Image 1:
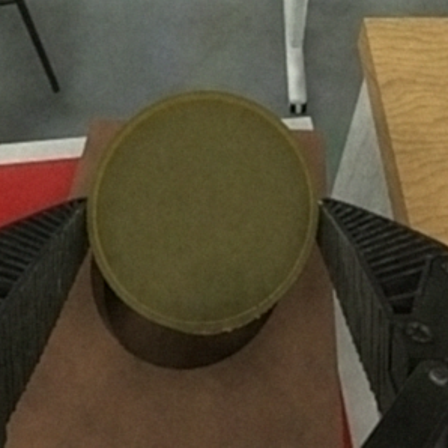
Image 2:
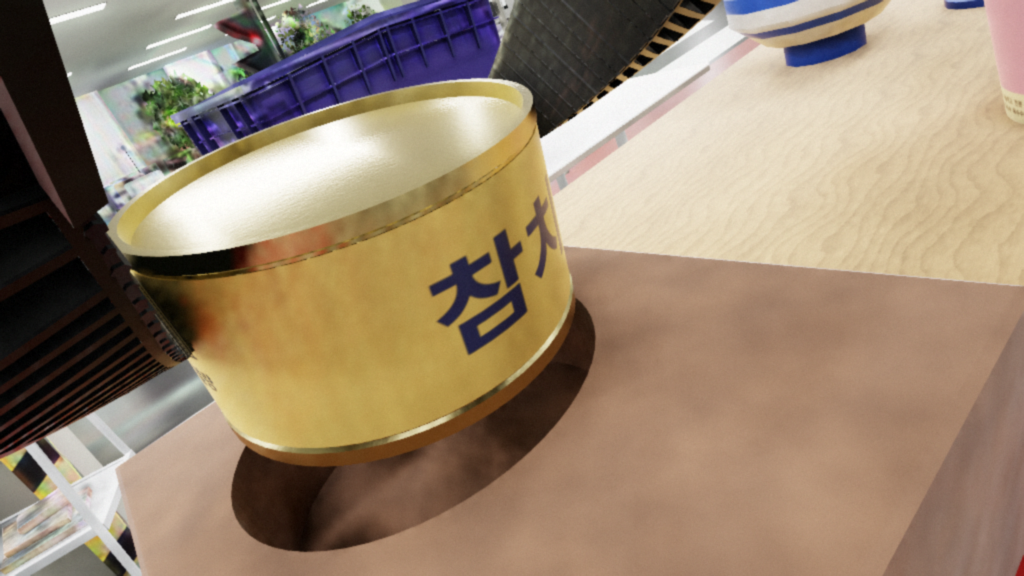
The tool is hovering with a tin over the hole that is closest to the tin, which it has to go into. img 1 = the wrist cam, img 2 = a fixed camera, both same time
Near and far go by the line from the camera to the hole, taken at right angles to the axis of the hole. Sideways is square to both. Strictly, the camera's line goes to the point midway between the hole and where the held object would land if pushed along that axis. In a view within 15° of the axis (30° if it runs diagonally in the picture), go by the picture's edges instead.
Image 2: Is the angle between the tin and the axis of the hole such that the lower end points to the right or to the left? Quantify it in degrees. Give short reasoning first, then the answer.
Lower end at [401, 326]
30 mm back along its center line: [349, 198]
If it were straight, that would be at [332, 199]
The difference has a component of 14.5 px to the right
At about 5.39 px/mm, that's 14.5 / 5.39 = 2.7 mm
Its rear end leans asin(2.7 / 30) = 5° that way, so its lower end points to the left
Final answer: 5° left
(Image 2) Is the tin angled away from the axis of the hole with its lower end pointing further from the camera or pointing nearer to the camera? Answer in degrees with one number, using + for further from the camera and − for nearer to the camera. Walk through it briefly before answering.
If it were straight, the tin would be seen about 67° from end-on
It's seen about 59° from end-on
Its rear end leans 67 - 59 = 8° nearer to the camera, so its lower end points further from the camera
Final answer: 8
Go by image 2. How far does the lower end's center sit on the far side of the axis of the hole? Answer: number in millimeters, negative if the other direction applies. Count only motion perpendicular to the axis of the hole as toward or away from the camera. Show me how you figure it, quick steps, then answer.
Image 2: lower end at [401, 326], hole at [412, 385]
Image 1: lower end at [207, 221], hole at [188, 252]
Let g be the gap along the axis, d the offset away from image 2's camera, and s the offset to the right in image 2
s ≈ 3.8 mm
In image 2 it looks 11.9 mm out along the axis: 0.88 g + 0.47 d - 0.01 s = 11.9
In image 1 it looks 10.1 mm across the axis (right is positive): 0.65 d + 0.76 s = 10.1
Solving: g = 7.6 mm, d = 11.1 mm
Final answer: 11.1
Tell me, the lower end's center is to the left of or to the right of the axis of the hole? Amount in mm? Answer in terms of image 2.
3.8 mm right
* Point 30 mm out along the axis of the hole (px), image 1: [180, 222]
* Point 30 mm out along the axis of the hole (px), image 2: [339, 255]
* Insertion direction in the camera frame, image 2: [0.36, 0.84, 0.41]
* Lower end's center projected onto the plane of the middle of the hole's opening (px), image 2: [416, 354]
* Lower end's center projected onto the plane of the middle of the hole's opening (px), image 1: [208, 228]
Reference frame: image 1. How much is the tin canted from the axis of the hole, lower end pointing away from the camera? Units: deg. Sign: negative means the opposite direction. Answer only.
10
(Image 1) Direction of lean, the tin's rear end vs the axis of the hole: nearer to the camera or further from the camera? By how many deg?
10° nearer
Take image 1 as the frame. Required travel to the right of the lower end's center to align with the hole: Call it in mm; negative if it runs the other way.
-9.7
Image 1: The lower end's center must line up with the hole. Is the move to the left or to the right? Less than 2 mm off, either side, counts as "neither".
Left
